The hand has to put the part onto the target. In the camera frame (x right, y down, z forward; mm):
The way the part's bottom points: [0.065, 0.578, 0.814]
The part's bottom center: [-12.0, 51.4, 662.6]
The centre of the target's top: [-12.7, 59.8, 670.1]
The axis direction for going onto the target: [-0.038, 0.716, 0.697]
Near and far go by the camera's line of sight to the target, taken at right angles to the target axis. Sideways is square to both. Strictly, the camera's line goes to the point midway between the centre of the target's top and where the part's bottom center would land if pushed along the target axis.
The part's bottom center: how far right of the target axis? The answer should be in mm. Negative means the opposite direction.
0.2
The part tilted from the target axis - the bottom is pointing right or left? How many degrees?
6° right
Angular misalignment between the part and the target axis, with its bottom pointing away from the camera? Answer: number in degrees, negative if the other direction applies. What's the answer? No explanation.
11
